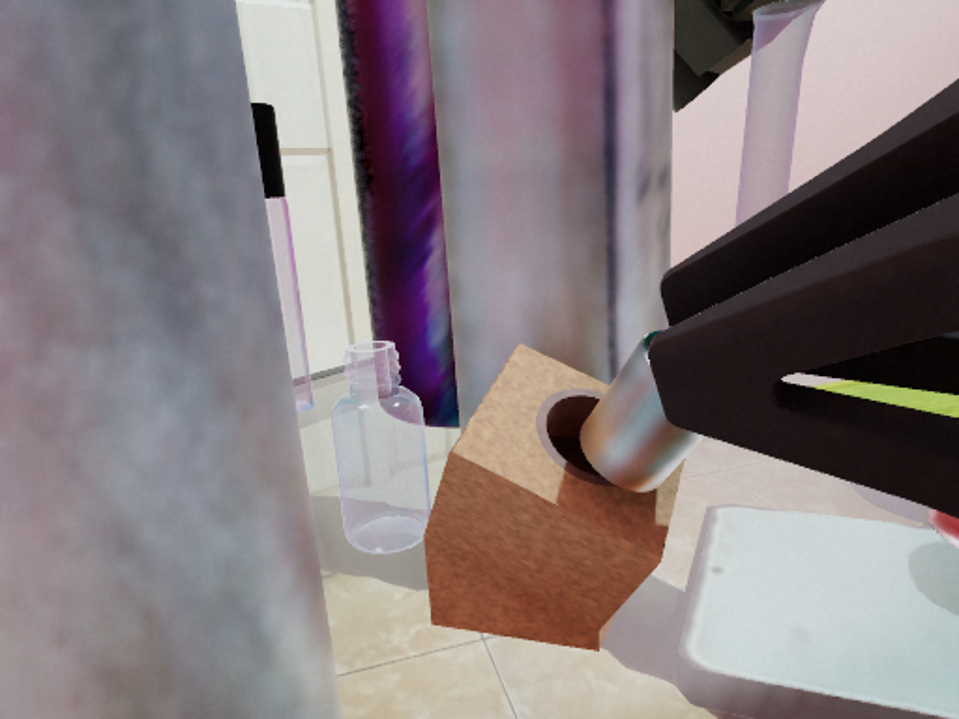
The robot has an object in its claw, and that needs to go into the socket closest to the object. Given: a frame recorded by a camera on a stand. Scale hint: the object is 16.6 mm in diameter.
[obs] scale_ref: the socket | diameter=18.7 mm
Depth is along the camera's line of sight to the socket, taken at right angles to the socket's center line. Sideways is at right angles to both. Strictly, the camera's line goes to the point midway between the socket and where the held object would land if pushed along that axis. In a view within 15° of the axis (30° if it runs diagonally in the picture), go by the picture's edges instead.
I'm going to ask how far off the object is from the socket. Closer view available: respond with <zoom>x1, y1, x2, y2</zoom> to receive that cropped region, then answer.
<zoom>490, 370, 740, 620</zoom>
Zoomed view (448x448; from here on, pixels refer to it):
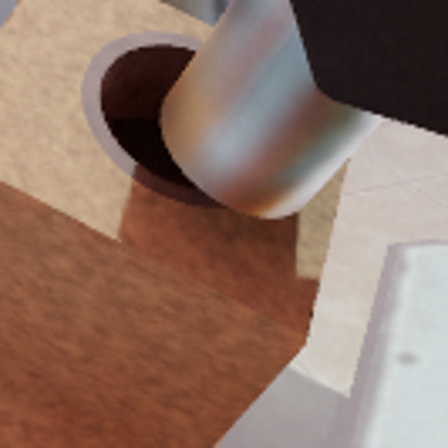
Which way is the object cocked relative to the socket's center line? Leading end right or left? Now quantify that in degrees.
Left, 5 deg
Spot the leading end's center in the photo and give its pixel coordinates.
(237, 145)
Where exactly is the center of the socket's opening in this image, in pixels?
(186, 113)
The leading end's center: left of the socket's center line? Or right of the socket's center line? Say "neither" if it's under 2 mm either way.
Right
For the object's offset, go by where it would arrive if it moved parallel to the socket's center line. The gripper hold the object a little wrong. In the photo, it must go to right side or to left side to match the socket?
Left side
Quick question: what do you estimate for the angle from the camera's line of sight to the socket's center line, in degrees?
44 deg
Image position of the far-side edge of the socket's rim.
(220, 61)
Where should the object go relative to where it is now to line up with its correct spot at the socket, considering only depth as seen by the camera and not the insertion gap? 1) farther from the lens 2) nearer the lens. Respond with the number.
1
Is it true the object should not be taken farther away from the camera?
No
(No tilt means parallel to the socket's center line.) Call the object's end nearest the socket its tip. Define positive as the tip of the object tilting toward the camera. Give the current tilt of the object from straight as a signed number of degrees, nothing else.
6
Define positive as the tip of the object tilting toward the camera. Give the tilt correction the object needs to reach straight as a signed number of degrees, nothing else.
-6
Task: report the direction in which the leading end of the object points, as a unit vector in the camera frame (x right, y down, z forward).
[-0.33, 0.70, 0.63]
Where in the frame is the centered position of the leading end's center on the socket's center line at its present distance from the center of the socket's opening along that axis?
(197, 94)
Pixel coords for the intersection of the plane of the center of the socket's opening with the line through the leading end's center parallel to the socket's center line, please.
(225, 164)
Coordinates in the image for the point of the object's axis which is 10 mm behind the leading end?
(289, 80)
